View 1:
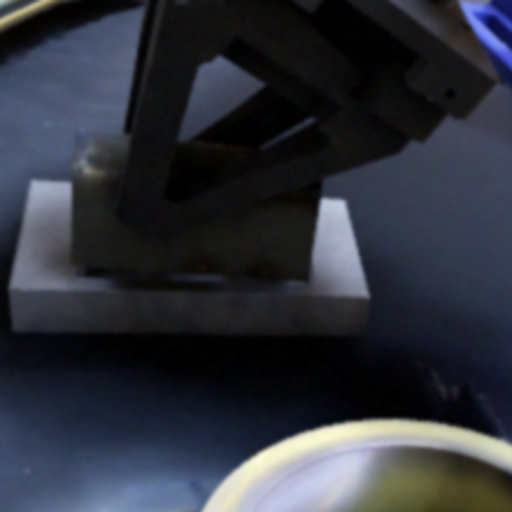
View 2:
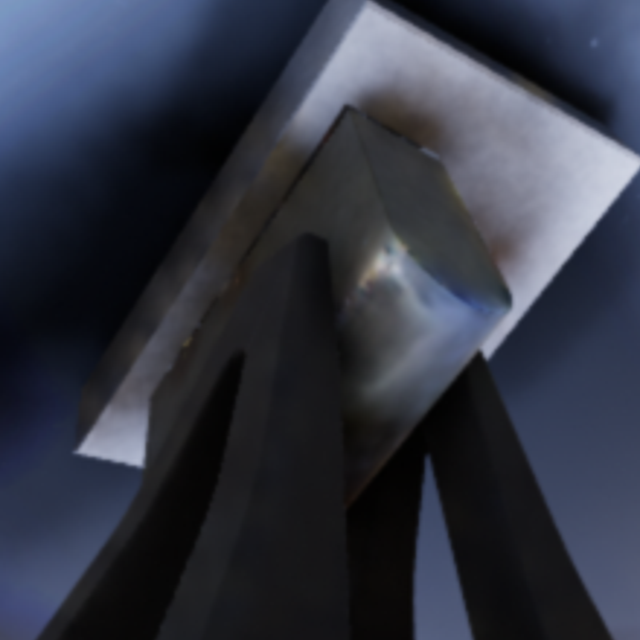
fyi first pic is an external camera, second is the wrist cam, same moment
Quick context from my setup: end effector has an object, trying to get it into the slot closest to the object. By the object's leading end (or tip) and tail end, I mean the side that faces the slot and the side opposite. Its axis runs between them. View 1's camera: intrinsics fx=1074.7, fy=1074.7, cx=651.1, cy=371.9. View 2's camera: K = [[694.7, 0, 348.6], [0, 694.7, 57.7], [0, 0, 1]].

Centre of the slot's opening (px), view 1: (201, 262)
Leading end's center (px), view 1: (195, 255)
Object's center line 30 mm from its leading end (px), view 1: (203, 166)
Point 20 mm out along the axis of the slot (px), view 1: (202, 202)
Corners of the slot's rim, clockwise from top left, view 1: (80, 239), (311, 250), (318, 285), (75, 277)
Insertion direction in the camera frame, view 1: [-0.24, 0.81, 0.54]
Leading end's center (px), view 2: (294, 284)
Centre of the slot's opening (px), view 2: (293, 281)
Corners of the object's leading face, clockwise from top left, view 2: (348, 108), (452, 161), (250, 426), (148, 397)
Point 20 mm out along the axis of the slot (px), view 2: (316, 374)
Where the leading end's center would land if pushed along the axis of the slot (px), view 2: (291, 271)
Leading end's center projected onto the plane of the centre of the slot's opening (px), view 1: (195, 265)

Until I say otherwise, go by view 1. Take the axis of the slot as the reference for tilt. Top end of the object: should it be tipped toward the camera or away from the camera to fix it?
away

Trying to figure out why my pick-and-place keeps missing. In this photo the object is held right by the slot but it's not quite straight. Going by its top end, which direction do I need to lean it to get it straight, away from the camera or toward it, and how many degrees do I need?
Away from the camera, 3°

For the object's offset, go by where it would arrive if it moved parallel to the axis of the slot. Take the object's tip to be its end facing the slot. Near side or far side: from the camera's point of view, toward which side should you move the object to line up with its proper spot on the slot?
Far side

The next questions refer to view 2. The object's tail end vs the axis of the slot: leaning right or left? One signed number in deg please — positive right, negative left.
-4

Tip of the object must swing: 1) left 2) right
1
